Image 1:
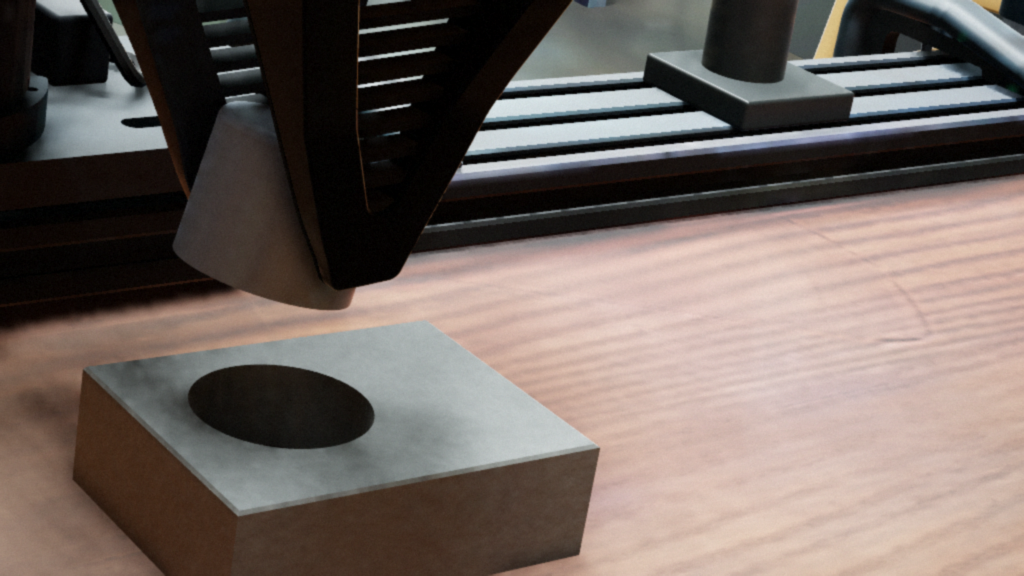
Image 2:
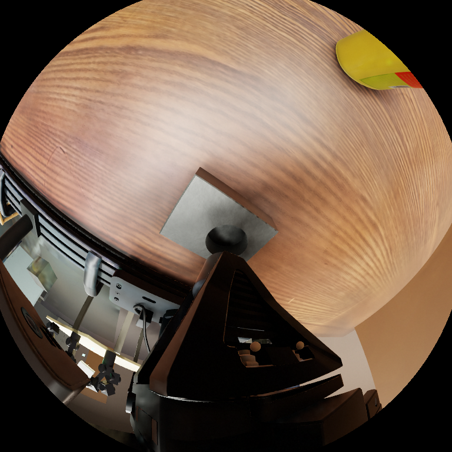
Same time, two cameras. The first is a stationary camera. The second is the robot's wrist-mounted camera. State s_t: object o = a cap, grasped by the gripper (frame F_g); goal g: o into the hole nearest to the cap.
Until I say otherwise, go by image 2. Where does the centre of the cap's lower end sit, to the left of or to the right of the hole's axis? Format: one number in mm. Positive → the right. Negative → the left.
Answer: 0

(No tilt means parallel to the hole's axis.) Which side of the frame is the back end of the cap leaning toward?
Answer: Left

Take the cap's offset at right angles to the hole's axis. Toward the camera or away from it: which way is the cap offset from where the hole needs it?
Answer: Away

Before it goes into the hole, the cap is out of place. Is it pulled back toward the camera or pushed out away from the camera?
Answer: Pushed out

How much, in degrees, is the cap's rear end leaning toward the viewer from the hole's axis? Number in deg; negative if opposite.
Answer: 7.6

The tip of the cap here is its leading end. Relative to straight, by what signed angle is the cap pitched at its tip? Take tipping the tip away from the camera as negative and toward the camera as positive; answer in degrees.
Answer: -7.6°
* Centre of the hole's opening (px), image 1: [281, 405]
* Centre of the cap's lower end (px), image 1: [262, 273]
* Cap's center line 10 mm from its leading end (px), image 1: [280, 219]
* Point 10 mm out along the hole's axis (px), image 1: [288, 353]
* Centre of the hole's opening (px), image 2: [226, 242]
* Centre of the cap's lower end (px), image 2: [226, 271]
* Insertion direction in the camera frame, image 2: [-0.01, -0.53, 0.85]
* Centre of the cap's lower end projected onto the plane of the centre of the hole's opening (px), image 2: [226, 249]
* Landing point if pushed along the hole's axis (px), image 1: [247, 394]

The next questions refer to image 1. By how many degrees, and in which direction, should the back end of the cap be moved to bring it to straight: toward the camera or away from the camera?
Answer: 9.0°, toward the camera

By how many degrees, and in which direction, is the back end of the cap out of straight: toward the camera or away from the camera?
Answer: 9.0°, away from the camera

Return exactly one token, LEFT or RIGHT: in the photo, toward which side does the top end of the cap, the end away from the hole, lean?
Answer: RIGHT

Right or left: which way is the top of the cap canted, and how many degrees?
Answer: Right, 11.0 degrees
